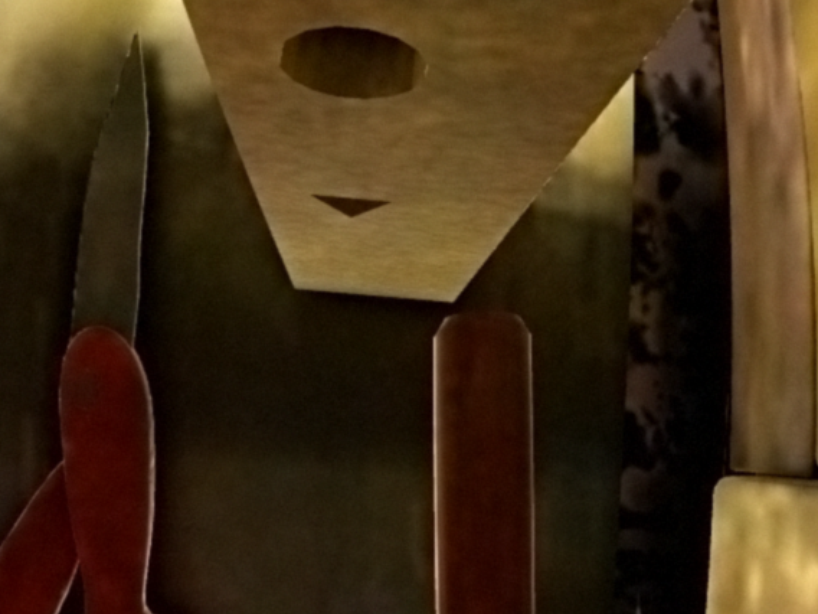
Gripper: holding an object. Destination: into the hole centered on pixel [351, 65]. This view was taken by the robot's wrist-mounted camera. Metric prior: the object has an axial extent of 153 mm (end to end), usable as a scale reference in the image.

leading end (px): (482, 317)
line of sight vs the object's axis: 80°
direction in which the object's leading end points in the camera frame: [-0.01, -0.98, 0.19]
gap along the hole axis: 17 mm
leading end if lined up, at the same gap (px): (326, 276)
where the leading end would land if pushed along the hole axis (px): (492, 142)
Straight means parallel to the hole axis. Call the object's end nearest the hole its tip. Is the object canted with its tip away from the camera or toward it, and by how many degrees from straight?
Tip away from the camera, 2°
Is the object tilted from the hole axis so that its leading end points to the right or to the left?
left
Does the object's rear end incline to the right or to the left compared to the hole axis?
right
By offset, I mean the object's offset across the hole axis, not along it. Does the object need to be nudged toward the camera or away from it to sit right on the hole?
Toward it
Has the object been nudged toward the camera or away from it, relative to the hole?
Away from it
